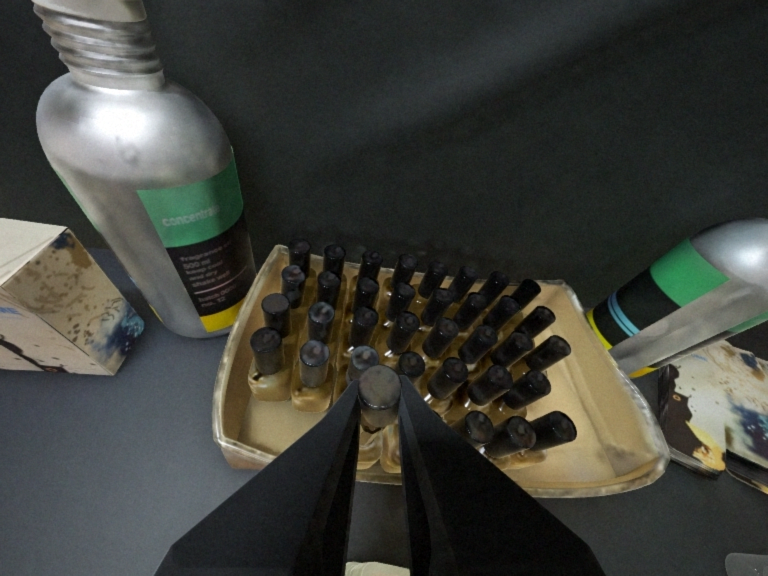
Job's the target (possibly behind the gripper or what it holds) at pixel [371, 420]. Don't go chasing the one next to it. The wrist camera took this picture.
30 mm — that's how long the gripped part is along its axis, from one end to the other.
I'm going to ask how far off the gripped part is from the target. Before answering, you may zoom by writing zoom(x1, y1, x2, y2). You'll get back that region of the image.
zoom(330, 360, 440, 470)
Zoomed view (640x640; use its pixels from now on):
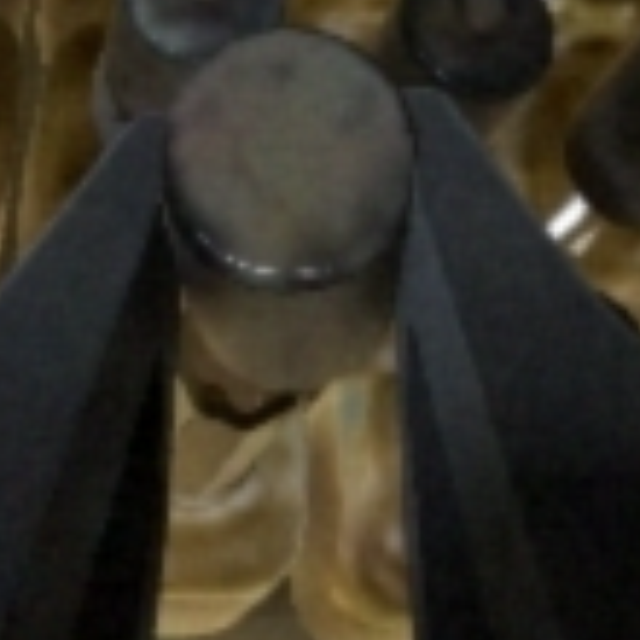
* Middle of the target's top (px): (242, 352)
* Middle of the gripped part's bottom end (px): (293, 277)
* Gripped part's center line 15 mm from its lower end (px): (291, 218)
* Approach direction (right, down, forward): [-0.21, 0.64, 0.74]
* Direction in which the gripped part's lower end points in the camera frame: [0.00, 0.60, 0.80]
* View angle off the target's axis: 18°
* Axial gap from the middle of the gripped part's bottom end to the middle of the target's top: 20 mm
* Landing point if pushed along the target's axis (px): (244, 352)
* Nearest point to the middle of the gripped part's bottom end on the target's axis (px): (291, 277)

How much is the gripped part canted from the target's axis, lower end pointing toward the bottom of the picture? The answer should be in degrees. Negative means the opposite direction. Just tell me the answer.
-4

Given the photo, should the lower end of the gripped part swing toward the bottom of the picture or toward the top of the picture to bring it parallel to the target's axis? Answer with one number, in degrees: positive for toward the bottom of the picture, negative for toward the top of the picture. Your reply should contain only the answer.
+4

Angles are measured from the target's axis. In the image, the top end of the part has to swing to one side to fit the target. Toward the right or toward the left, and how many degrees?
Toward the right, 12°

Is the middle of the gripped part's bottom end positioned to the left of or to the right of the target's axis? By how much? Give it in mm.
0 mm
